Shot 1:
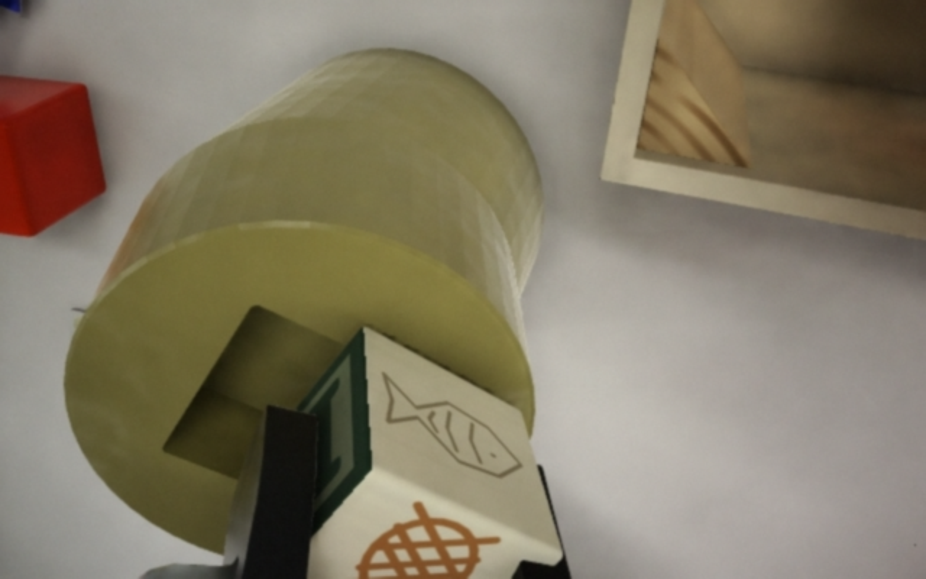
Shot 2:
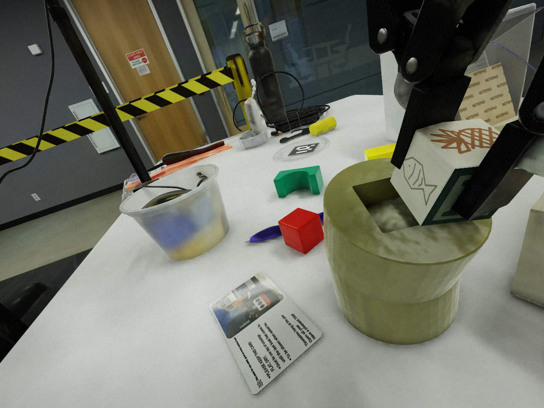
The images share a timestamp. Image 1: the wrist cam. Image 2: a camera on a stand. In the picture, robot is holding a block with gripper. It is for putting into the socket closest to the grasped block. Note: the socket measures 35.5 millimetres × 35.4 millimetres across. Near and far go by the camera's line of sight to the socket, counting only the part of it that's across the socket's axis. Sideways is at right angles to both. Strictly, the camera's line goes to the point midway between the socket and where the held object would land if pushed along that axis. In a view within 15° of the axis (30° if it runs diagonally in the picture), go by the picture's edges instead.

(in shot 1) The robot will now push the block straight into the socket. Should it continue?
Not yet. Swing the block's back end 4° to the left and 4° away from the viewer, pivoting on its leading end. Roll it 5° anticlockwise, as seen from its back end. Shift the block 13.4 mm to the left and 5.2 mm away from the viewer. Then push it straight in.
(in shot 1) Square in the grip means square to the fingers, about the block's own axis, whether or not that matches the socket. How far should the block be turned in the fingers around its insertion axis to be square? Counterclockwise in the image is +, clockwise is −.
15°
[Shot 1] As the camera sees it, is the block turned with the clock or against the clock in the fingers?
with
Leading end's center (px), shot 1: [388, 434]
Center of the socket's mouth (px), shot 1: [304, 423]
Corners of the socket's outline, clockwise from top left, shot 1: [252, 302], [453, 394], [347, 522], [160, 450]
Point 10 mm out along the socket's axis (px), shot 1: [298, 467]
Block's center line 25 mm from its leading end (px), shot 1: [398, 557]
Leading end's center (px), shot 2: [435, 198]
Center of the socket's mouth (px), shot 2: [398, 199]
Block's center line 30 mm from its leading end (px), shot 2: [468, 141]
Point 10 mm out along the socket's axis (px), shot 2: [403, 184]
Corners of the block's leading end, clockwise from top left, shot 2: [389, 181], [447, 175], [490, 219], [420, 227]
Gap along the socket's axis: 6.5 mm
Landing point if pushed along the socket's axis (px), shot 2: [431, 208]
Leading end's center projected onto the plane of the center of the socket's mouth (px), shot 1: [389, 405]
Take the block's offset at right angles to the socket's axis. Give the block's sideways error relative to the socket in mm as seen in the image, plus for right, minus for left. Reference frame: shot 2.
+14.4 mm
